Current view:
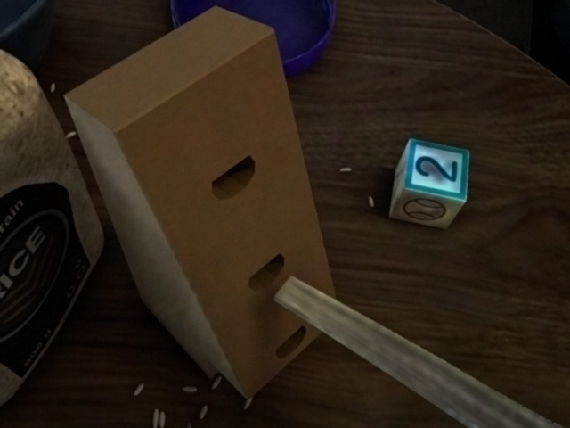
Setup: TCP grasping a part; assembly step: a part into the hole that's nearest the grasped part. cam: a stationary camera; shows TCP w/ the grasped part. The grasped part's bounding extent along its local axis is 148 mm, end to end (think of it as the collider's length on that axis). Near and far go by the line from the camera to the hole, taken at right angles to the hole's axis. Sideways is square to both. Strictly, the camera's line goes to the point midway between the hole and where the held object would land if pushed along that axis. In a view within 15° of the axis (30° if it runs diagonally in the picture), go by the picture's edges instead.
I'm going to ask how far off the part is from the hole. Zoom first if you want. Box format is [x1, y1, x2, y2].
[220, 200, 430, 410]
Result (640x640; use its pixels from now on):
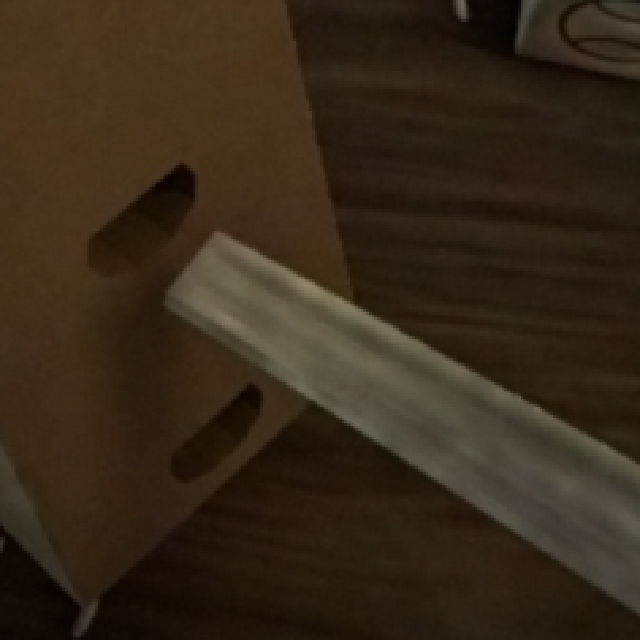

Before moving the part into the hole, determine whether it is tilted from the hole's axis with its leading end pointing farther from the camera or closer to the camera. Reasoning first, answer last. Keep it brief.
If it were straight, the part would be seen about 56° from end-on
It's seen about 70° from end-on
Its rear end leans 70 - 56 = 14° farther from the camera, so its leading end points closer to the camera
Answer: closer

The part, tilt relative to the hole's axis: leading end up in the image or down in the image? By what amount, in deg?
7° down
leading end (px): (192, 269)
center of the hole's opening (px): (145, 227)
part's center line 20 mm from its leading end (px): (358, 367)
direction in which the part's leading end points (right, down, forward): [-0.81, -0.43, 0.39]
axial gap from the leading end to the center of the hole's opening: 7.9 mm
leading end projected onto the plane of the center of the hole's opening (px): (142, 230)
